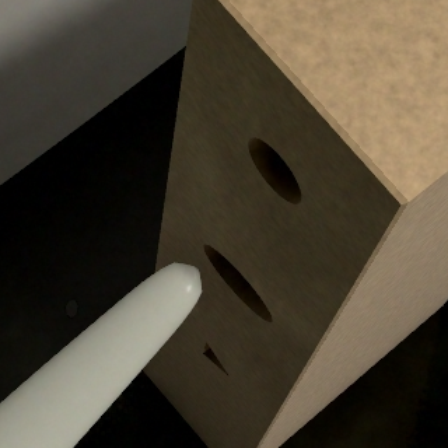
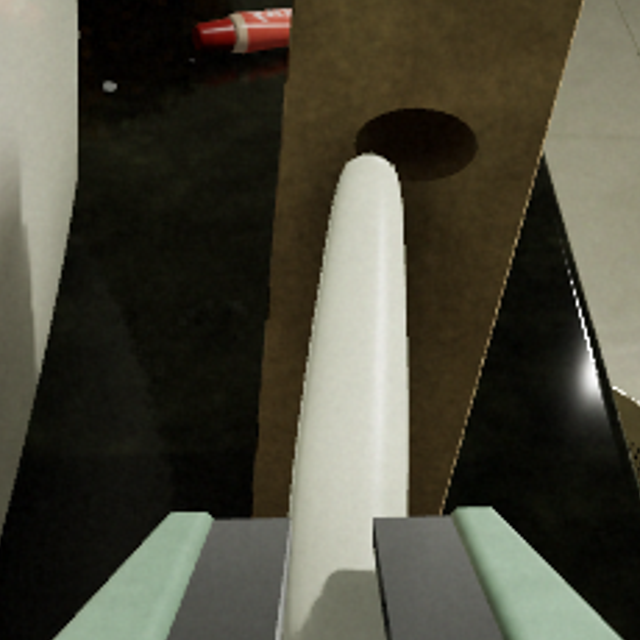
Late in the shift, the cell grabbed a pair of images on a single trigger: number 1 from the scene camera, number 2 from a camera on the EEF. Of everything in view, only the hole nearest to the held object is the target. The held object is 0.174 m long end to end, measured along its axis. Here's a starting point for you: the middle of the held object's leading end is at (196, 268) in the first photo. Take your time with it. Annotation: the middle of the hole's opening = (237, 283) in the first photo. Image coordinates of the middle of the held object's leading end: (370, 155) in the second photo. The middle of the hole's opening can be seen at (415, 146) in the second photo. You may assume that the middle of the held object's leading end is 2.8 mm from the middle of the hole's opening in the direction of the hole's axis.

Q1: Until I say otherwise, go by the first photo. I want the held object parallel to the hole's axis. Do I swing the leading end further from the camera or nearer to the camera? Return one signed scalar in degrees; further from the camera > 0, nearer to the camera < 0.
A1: 27
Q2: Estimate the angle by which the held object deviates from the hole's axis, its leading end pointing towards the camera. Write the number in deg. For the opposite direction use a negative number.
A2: 27
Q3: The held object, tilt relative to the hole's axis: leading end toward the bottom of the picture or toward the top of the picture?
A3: Up
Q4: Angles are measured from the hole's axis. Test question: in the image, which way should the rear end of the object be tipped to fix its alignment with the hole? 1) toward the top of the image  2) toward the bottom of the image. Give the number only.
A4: 1
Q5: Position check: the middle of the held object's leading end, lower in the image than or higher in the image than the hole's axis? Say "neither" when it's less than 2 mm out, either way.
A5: Higher
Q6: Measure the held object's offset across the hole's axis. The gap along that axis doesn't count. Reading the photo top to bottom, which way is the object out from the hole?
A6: Toward the top
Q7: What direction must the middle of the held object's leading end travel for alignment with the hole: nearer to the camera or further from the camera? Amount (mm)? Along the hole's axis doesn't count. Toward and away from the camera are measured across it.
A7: Nearer, 1.4 mm
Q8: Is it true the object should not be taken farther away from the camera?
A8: Yes
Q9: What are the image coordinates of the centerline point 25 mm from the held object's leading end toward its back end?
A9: (62, 400)
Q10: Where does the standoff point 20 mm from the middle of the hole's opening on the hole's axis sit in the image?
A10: (113, 378)
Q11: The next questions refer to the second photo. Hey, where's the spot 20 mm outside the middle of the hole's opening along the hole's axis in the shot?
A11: (414, 240)
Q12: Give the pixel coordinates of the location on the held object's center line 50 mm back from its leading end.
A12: (343, 583)
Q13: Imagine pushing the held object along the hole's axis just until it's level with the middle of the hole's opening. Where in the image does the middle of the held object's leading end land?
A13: (371, 143)
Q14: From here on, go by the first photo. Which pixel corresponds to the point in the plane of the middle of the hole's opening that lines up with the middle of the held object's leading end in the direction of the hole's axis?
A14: (213, 256)
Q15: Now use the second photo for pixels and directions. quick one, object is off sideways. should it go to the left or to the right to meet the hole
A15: to the right
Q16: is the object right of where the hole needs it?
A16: no
